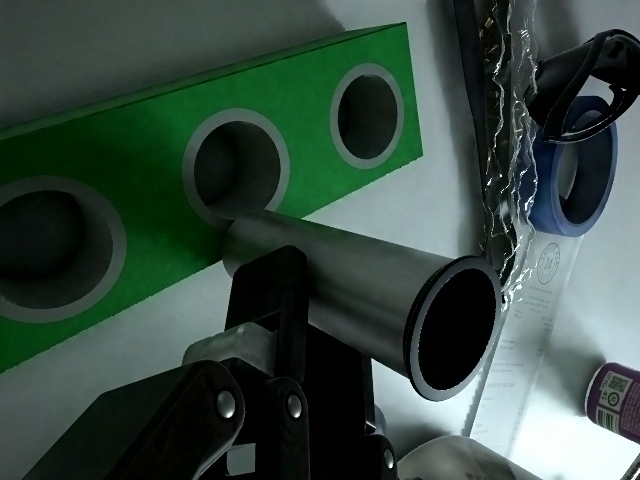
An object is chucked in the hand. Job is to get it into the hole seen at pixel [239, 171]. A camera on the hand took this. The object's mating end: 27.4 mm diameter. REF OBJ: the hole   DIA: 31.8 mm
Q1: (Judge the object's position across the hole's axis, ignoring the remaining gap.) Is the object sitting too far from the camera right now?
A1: Yes
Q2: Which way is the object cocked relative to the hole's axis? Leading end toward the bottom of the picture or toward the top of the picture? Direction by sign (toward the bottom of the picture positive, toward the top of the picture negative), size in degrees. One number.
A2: 0.1
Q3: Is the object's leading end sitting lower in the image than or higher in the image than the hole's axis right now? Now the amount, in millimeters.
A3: 22.4 mm lower
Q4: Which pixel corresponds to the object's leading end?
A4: (256, 247)
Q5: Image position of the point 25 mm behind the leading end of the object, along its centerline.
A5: (300, 265)
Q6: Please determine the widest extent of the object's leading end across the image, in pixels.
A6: 79
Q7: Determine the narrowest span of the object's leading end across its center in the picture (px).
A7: 65
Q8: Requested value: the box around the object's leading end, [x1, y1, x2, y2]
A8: [221, 208, 288, 285]
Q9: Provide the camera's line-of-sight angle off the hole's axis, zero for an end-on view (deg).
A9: 30.8
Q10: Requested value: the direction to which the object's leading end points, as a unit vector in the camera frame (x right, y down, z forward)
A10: [-0.63, -0.20, 0.75]
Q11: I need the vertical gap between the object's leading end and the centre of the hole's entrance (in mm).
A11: 1.5
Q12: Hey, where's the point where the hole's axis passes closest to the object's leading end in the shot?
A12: (242, 172)
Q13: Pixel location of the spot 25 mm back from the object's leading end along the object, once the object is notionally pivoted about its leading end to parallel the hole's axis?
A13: (300, 265)
